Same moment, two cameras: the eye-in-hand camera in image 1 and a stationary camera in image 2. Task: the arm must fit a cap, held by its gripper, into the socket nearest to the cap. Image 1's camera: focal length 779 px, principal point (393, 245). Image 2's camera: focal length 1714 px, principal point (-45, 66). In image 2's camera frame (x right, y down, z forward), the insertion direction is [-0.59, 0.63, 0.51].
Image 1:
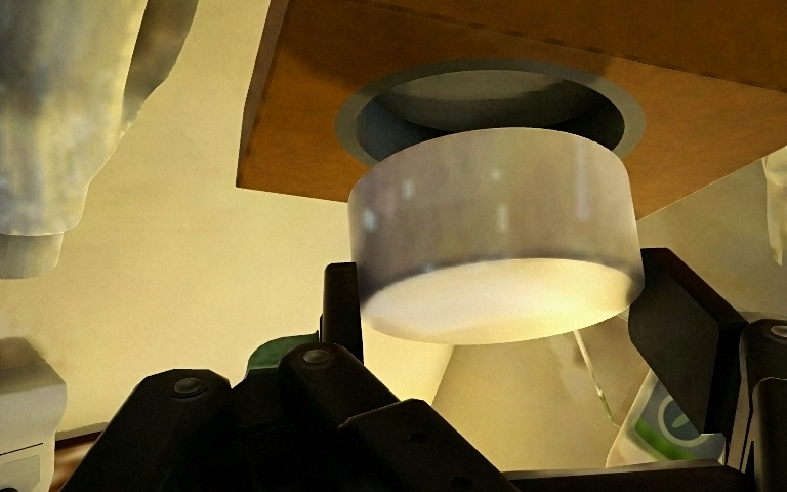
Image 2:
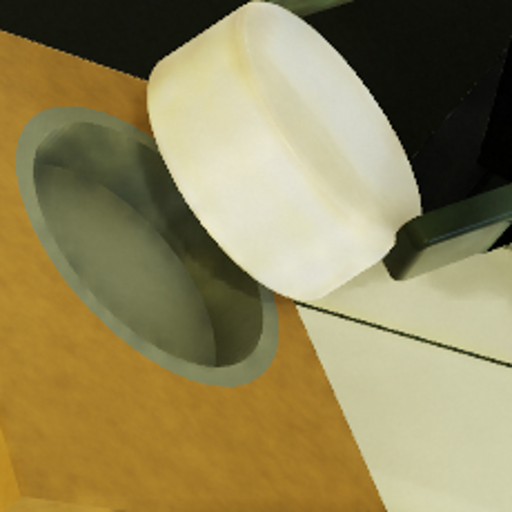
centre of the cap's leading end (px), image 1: (485, 195)
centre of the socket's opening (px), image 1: (486, 136)
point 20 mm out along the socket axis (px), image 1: (485, 213)
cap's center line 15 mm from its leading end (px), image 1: (492, 257)
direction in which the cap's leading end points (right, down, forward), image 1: [-0.06, -0.92, 0.38]
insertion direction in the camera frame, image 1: [0.04, -0.96, 0.29]
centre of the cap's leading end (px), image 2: (237, 179)
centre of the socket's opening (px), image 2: (151, 239)
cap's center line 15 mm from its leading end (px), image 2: (291, 143)
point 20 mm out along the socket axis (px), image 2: (211, 185)
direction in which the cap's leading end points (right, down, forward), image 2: [-0.69, 0.54, 0.47]
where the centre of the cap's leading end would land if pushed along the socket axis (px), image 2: (178, 231)
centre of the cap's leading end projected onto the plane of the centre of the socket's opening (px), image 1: (485, 114)
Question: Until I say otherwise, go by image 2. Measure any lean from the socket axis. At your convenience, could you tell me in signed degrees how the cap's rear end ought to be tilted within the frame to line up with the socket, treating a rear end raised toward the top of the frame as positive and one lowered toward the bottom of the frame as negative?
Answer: +7.4°
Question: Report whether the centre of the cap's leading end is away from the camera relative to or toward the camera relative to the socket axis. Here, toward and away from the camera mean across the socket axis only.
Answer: away
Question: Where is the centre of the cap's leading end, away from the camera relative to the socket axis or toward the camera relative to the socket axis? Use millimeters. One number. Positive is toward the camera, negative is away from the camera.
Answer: -12
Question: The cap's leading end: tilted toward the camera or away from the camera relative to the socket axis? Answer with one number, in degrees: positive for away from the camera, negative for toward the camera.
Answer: -3.3
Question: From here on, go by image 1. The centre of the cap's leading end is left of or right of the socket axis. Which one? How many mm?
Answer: 0 mm
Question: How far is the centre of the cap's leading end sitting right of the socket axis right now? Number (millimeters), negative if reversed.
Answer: 0
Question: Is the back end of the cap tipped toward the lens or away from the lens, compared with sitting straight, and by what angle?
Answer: Toward the lens, 5.1°
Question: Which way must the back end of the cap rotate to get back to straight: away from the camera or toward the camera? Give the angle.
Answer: Away from the camera, 5.1°
